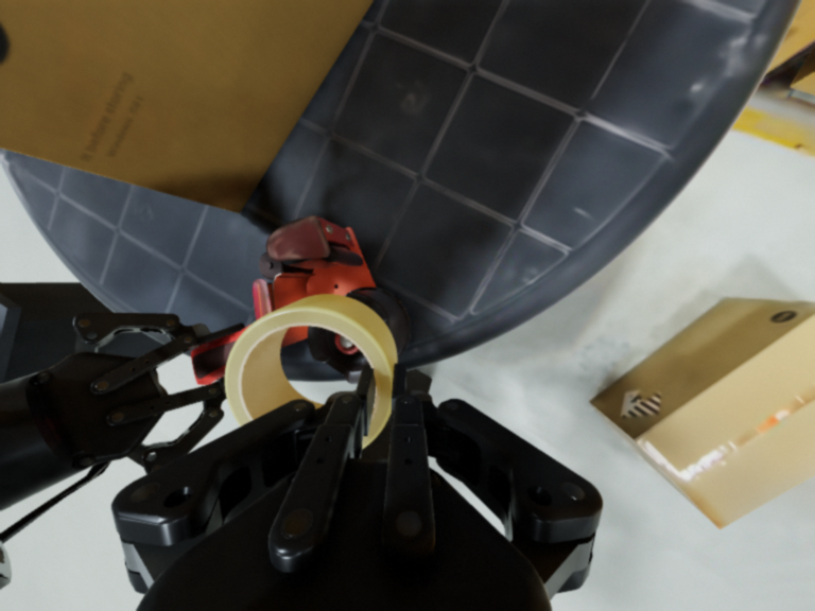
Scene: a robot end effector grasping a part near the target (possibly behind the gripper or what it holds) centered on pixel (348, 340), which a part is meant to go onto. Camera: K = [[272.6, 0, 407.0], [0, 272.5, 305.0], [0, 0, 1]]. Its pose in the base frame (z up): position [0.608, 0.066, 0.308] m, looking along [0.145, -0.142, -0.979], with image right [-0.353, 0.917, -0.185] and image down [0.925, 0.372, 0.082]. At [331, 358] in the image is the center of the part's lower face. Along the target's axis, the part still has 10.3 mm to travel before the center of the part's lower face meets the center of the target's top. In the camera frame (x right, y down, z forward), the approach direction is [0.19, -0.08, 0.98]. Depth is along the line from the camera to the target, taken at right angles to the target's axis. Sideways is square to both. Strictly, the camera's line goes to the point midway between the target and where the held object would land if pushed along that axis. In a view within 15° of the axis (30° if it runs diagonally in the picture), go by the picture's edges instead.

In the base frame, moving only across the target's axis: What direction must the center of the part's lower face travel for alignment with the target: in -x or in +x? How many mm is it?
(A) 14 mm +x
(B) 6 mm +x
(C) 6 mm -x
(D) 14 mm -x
D

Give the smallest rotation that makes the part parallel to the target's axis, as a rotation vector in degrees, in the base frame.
[13, -2, 0]

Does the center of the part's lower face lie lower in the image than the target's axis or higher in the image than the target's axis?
Lower

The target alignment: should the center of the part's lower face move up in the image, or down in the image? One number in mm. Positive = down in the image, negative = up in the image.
-6

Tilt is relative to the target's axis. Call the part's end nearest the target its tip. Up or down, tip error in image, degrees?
Up 11°

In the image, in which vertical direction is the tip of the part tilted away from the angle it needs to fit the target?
Up

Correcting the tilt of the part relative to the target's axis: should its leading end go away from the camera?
No

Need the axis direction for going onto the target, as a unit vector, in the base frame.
[0.00, 0.00, -1.00]

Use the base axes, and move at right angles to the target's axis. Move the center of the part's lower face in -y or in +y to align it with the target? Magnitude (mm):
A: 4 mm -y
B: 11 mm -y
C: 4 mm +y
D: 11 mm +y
C

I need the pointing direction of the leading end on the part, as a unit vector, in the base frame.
[-0.03, -0.22, -0.98]

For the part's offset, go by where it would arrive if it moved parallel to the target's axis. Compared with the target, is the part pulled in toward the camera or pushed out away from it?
Pushed out

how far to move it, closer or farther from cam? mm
closer, 14 mm
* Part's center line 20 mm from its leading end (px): [324, 369]
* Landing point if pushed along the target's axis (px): [337, 355]
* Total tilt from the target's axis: 13°
